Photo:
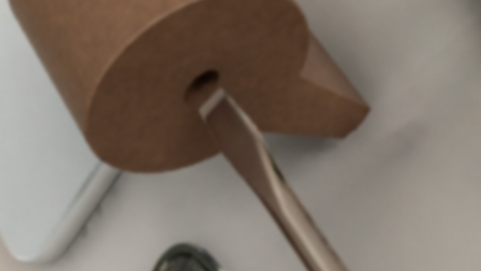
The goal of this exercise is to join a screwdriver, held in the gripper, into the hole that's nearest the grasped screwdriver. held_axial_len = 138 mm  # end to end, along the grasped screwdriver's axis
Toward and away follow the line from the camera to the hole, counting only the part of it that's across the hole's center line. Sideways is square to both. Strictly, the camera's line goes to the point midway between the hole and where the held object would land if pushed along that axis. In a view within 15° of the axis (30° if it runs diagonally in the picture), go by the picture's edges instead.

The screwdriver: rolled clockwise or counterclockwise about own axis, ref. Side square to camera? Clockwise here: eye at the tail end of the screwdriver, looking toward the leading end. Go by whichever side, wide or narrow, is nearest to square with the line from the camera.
Counterclockwise

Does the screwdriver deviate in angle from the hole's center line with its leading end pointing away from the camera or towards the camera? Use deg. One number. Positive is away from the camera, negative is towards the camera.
-3
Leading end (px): (210, 99)
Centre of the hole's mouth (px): (201, 87)
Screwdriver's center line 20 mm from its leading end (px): (270, 185)
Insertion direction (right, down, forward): [-0.45, -0.70, 0.55]
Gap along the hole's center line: 3.7 mm
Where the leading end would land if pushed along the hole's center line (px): (201, 84)
